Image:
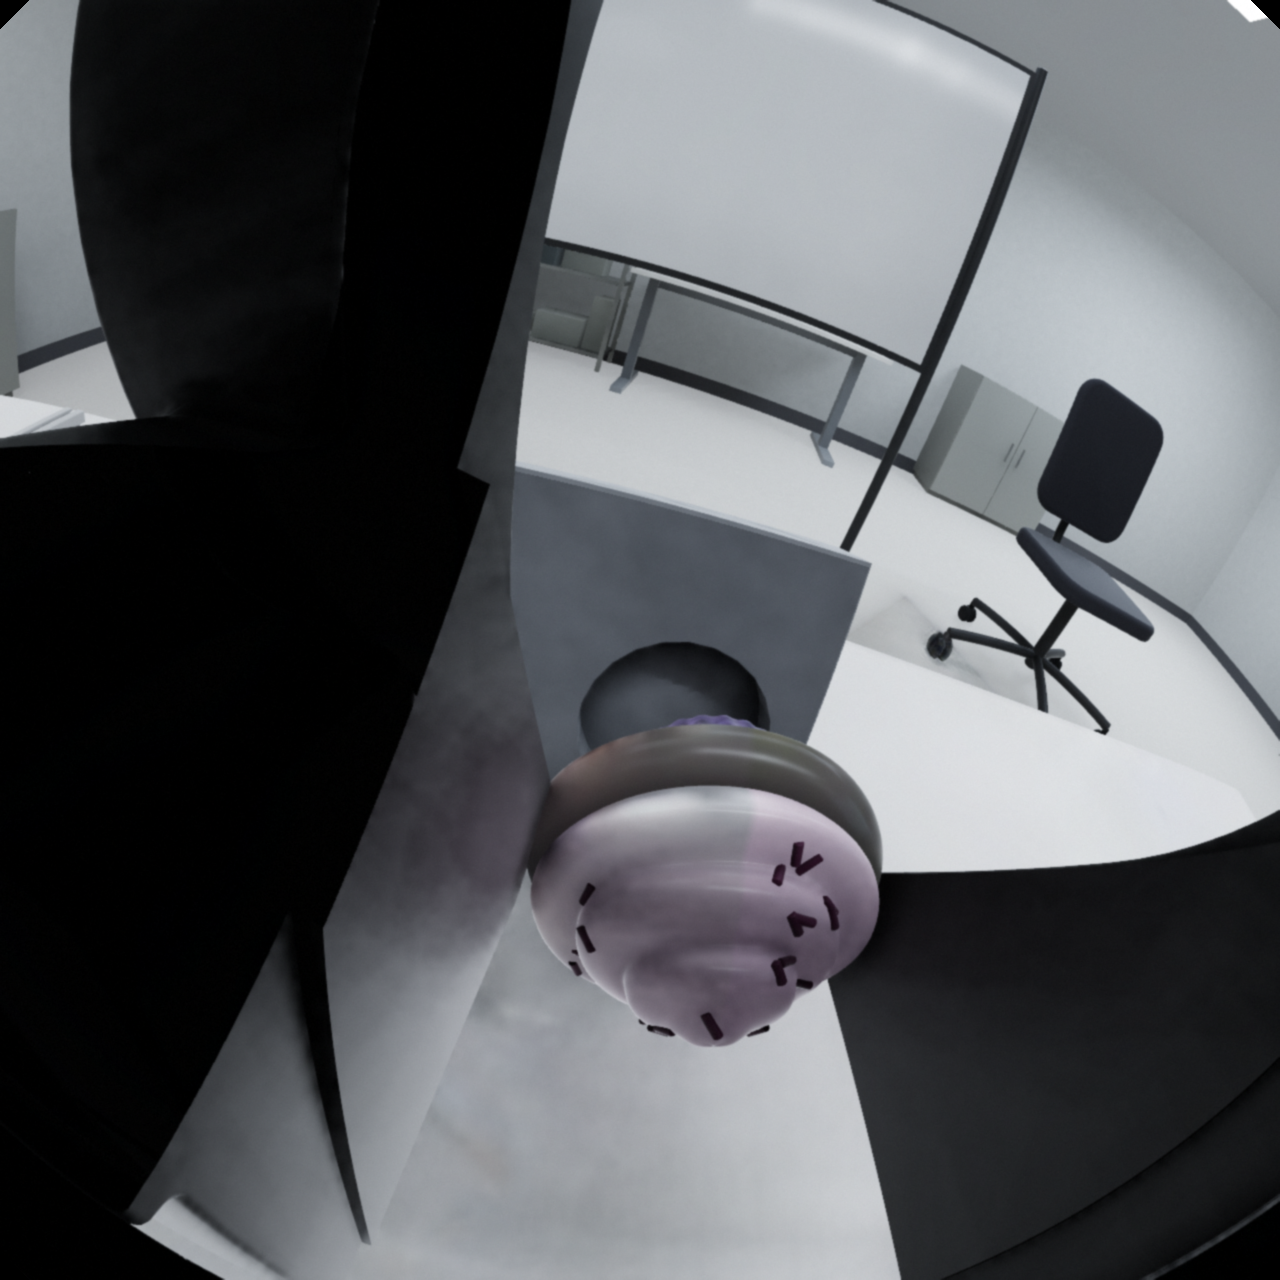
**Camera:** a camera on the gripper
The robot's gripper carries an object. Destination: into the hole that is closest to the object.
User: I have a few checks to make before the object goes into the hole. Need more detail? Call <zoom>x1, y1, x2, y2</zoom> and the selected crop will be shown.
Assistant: <zoom>460, 500, 1100, 1140</zoom>
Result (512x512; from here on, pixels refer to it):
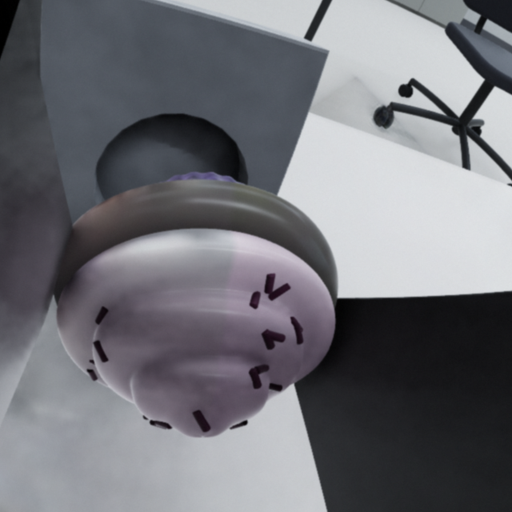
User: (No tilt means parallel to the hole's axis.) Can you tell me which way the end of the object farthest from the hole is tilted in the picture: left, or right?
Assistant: Left
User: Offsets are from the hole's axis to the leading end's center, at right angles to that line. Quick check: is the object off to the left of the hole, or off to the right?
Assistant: It's off to the right.
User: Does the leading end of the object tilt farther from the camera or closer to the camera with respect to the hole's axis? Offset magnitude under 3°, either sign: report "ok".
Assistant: Closer
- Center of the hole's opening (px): (171, 187)
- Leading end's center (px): (198, 222)
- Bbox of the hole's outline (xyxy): [92, 113, 248, 252]
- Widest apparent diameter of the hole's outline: 156 px
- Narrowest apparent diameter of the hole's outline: 138 px
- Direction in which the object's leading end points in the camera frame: [0.07, -0.43, 0.90]
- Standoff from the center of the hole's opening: 20 mm
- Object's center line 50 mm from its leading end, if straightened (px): (240, 394)
